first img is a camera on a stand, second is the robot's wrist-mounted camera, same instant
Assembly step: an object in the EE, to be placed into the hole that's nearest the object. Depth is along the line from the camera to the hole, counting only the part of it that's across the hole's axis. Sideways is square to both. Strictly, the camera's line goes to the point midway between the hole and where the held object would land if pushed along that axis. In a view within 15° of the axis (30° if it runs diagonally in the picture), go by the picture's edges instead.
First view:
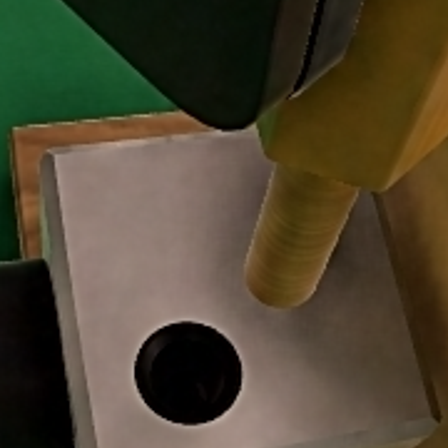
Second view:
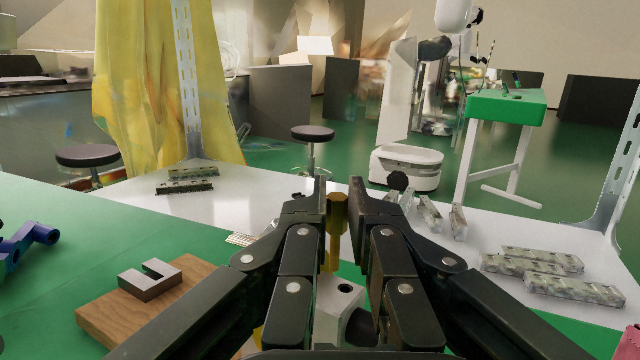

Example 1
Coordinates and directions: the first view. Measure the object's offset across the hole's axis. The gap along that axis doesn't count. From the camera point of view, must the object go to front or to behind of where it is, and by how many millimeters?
To front, 5.7 mm

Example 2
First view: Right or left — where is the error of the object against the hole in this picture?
Right

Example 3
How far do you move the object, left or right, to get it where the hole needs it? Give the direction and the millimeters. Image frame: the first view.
3.0 mm left

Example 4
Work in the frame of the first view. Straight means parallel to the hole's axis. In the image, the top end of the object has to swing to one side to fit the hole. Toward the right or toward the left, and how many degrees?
Toward the right, 3°

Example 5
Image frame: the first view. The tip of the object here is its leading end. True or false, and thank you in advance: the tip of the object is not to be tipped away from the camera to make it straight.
False

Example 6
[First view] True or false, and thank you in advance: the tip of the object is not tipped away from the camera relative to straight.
True
